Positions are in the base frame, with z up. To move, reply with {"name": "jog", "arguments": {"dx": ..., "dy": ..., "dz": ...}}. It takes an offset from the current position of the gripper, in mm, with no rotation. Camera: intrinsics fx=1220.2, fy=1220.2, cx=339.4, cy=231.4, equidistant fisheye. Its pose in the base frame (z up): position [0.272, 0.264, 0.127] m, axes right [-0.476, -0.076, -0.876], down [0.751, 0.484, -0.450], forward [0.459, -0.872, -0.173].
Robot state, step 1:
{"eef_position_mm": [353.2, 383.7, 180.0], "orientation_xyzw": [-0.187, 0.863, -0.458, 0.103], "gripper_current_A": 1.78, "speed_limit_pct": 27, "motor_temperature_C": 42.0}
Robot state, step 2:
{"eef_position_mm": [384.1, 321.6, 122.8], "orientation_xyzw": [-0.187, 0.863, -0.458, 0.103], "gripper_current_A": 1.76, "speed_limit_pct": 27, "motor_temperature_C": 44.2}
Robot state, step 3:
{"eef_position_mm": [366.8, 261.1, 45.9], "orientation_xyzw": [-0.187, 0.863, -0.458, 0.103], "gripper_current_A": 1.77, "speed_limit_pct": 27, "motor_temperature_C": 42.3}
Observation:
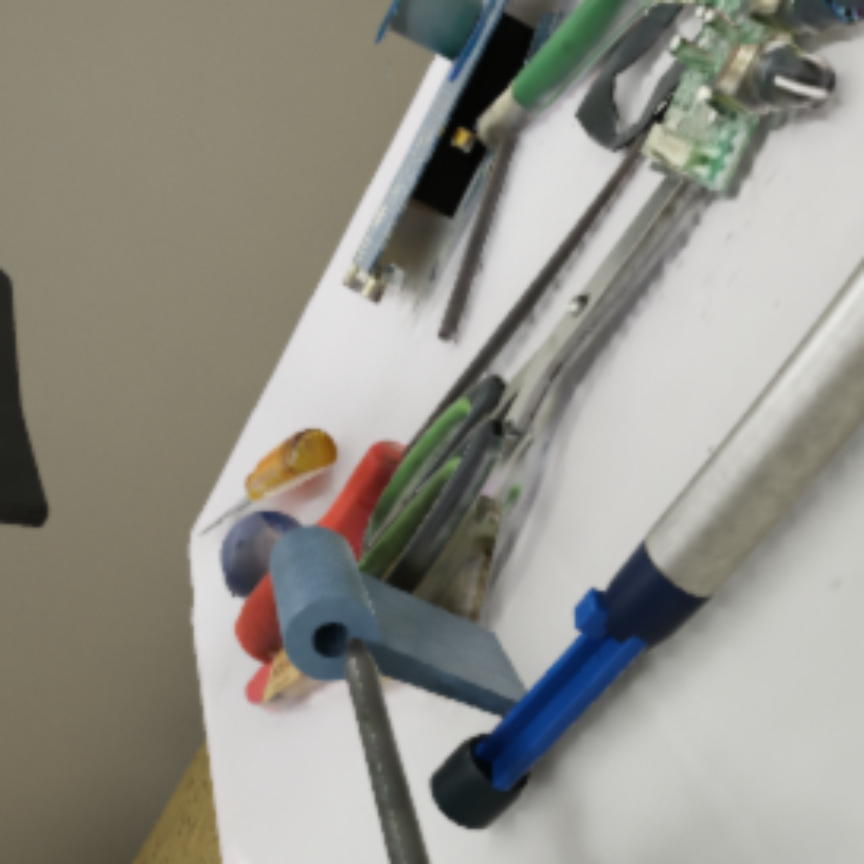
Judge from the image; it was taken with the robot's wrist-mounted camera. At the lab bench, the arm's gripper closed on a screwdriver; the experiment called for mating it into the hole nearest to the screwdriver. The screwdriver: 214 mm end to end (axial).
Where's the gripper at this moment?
[366.8, 261.1, 45.9]
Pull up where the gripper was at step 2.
[384.1, 321.6, 122.8]
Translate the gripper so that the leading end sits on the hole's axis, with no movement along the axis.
{"name": "jog", "arguments": {"dx": 1.2, "dy": 0.5, "dz": 4.3}}
